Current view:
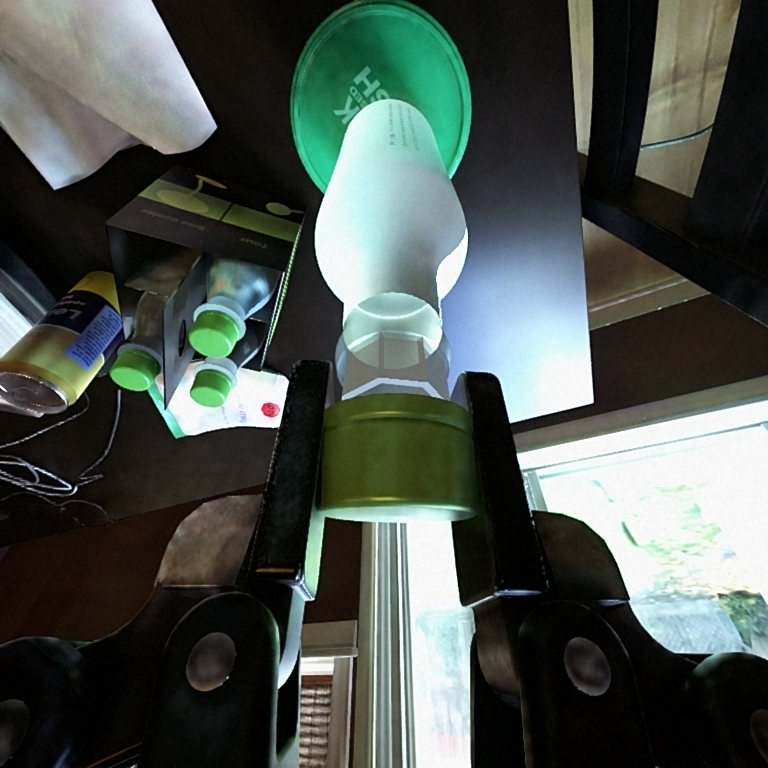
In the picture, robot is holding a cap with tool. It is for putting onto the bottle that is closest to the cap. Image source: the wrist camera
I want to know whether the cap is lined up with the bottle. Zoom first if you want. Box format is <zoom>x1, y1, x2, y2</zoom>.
<zoom>220, 290, 500, 570</zoom>
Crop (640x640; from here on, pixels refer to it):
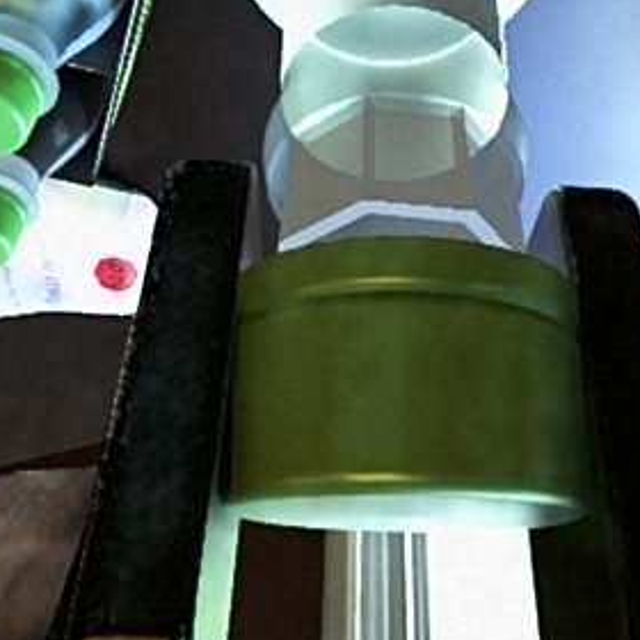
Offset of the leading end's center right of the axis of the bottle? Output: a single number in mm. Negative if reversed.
0.3
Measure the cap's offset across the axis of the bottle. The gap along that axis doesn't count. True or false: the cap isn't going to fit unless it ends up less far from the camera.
False
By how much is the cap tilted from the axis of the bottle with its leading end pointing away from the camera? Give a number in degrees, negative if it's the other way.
-16
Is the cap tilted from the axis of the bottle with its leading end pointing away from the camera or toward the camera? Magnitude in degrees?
Toward, 16°
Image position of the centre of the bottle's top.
[397, 286]
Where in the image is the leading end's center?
[401, 304]
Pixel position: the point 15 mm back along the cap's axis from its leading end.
[400, 501]
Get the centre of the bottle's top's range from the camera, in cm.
7.0 cm
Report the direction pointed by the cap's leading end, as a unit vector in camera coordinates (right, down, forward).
[0.02, -0.90, 0.43]
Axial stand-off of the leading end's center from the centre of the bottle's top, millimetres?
3.9 mm
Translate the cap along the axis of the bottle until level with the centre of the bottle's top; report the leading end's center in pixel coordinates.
[400, 265]
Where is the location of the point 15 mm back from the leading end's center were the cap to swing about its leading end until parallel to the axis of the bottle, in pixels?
[405, 486]
